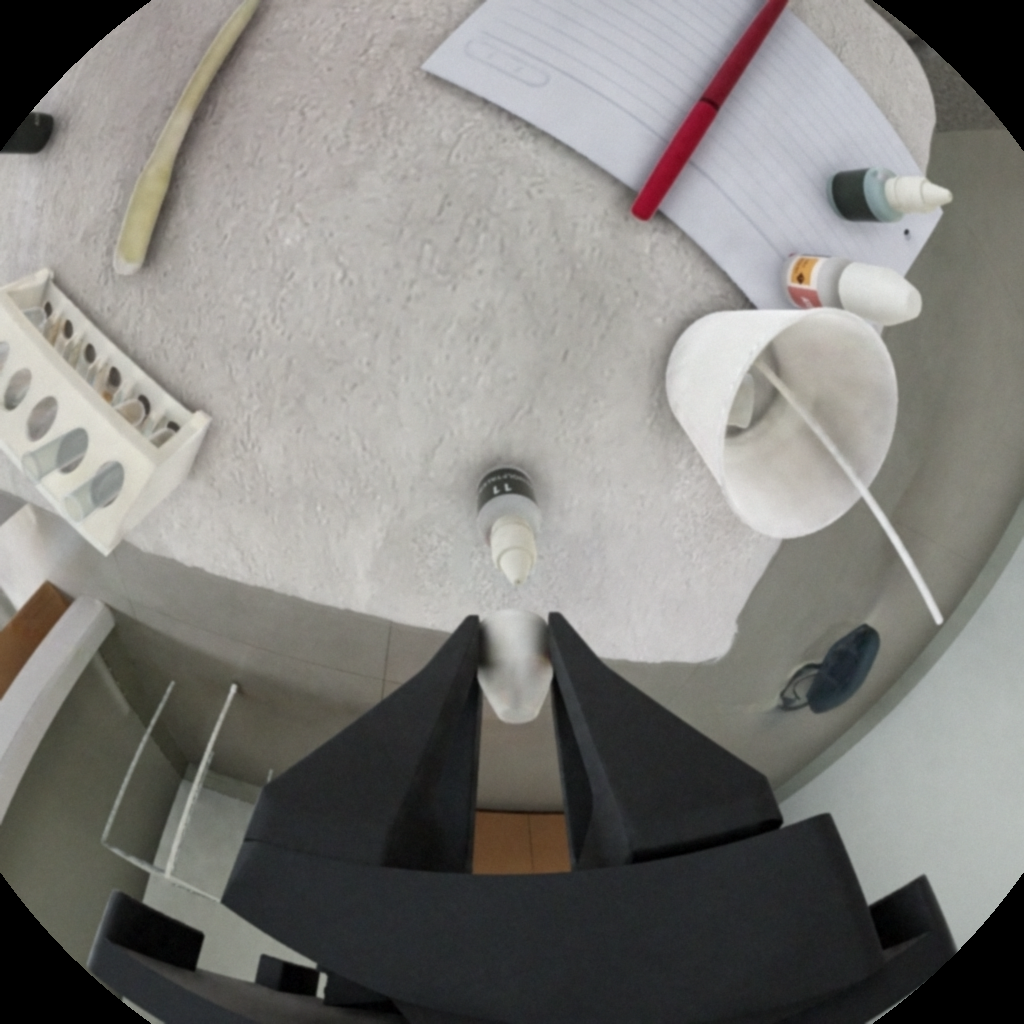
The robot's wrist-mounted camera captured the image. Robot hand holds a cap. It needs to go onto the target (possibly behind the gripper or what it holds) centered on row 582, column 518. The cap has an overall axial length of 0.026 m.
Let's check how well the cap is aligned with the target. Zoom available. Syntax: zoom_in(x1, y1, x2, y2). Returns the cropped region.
zoom_in(400, 530, 630, 760)
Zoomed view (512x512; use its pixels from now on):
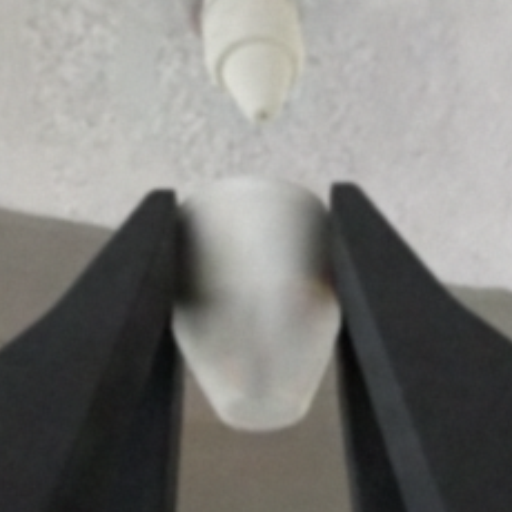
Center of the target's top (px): x=263, y=115
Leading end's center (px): x=250, y=227
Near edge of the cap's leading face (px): x=245, y=173
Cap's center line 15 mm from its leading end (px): x=257, y=330
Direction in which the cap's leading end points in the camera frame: [-0.05, -0.57, 0.82]
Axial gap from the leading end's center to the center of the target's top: 12.4 mm
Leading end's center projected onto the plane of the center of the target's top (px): x=245, y=157
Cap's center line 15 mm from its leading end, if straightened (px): x=257, y=325
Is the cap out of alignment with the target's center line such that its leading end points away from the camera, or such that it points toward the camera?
Toward
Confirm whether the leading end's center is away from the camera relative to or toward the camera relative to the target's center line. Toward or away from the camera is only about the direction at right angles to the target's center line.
Away
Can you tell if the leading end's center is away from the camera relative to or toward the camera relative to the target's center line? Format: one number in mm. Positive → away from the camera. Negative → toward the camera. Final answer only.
6.9
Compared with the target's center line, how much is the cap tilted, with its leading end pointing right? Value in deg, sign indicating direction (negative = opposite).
0
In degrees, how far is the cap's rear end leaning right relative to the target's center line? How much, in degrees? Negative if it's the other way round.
0
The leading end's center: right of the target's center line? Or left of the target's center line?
Left
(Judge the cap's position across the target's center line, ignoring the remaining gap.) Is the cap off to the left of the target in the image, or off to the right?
It's off to the left.
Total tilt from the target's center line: 4°
